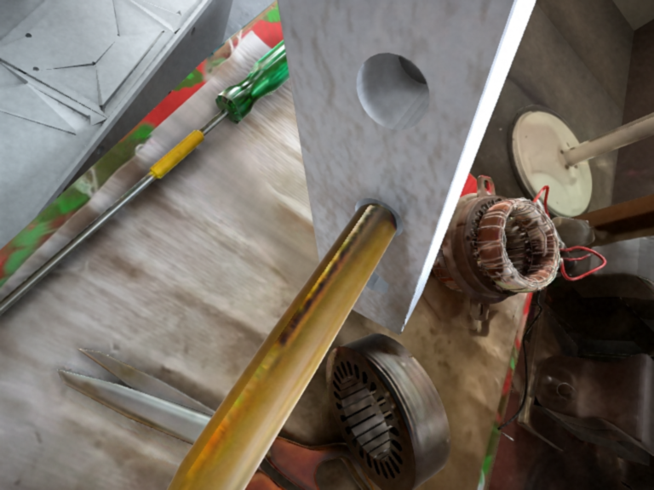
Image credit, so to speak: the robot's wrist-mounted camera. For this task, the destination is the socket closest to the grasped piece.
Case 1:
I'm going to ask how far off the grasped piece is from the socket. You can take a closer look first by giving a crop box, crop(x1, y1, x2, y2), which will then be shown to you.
crop(270, 120, 520, 370)
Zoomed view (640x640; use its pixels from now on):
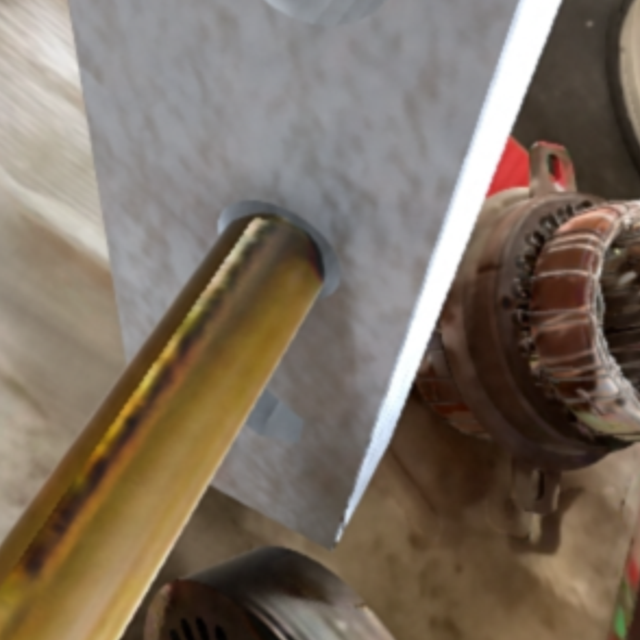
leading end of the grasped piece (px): (280, 247)
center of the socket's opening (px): (277, 252)
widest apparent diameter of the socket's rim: 138 px
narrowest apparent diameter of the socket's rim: 79 px
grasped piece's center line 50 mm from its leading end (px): (134, 463)
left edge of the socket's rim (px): (220, 214)
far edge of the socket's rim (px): (256, 283)
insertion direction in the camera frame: [0.53, -0.72, 0.44]
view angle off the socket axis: 55°
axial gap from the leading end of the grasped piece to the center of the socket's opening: 2.3 mm
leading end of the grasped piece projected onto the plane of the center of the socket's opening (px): (286, 238)
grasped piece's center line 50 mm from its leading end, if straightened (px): (135, 462)
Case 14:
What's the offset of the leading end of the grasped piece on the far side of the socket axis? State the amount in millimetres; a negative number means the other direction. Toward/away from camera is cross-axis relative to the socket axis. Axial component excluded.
-5.2
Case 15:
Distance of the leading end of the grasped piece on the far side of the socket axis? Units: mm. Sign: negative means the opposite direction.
-5.2
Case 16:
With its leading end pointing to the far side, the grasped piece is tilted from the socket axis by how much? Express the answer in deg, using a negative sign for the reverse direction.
0
